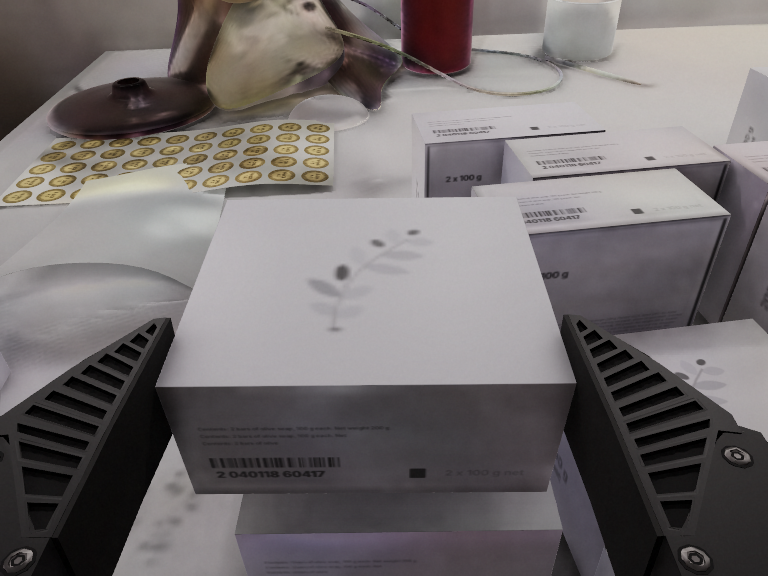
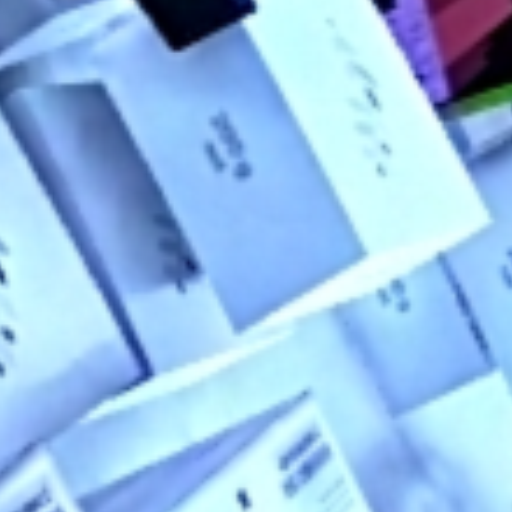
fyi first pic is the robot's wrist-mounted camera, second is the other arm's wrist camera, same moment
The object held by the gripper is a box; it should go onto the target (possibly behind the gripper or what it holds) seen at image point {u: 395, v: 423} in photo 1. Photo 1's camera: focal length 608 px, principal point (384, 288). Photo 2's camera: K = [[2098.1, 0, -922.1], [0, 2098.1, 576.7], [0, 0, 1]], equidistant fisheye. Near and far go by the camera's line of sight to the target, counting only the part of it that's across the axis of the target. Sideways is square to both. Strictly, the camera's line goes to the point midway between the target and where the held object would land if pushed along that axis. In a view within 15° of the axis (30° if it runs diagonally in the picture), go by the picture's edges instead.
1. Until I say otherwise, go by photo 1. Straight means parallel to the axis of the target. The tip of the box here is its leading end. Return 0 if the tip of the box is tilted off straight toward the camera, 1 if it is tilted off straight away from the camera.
1
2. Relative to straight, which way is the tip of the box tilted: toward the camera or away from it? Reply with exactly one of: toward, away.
away
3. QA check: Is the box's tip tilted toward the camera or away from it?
The tip is tilted 3.0° away from the camera.
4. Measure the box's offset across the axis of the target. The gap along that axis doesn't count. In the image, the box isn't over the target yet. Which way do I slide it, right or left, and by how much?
Right, 8 mm
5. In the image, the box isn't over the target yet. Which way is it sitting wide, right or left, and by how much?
Left, 8 mm
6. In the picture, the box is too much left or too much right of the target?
Too much left
